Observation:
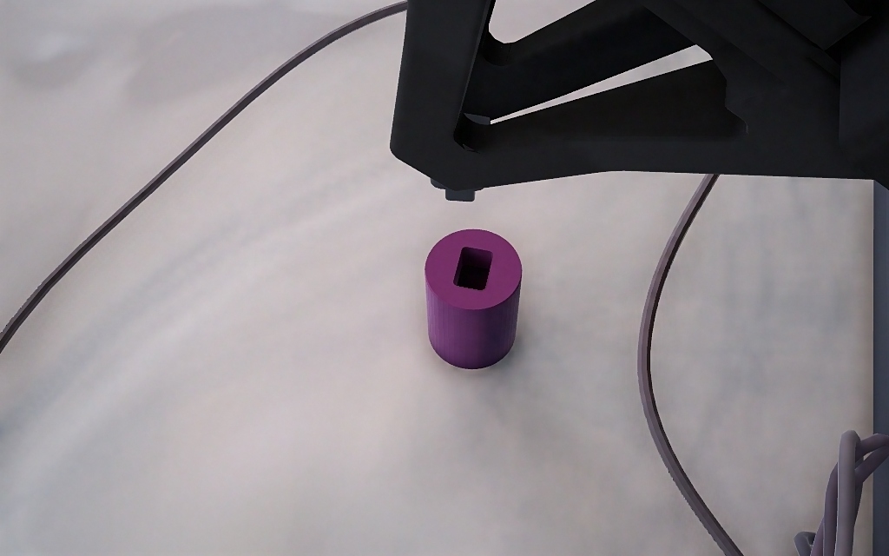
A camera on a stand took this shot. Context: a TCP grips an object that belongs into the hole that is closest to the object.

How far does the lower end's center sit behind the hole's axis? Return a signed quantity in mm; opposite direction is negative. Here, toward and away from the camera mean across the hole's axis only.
+3.4
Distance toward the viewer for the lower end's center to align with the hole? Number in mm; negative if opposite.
+3.4
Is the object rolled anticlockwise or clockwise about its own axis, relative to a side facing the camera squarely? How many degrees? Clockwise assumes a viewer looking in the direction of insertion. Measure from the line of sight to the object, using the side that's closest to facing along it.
6° clockwise
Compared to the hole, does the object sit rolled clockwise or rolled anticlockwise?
Anticlockwise
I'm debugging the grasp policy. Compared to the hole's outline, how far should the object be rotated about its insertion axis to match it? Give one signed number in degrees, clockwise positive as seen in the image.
7°
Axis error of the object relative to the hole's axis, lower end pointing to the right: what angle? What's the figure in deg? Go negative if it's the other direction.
+1
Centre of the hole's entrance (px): [473, 268]
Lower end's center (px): [461, 183]
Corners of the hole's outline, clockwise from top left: [462, 246], [494, 251], [484, 291], [452, 284]
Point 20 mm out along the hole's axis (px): [474, 210]
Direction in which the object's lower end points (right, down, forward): [0.02, 0.55, 0.84]
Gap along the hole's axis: 24.0 mm
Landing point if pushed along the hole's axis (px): [461, 254]
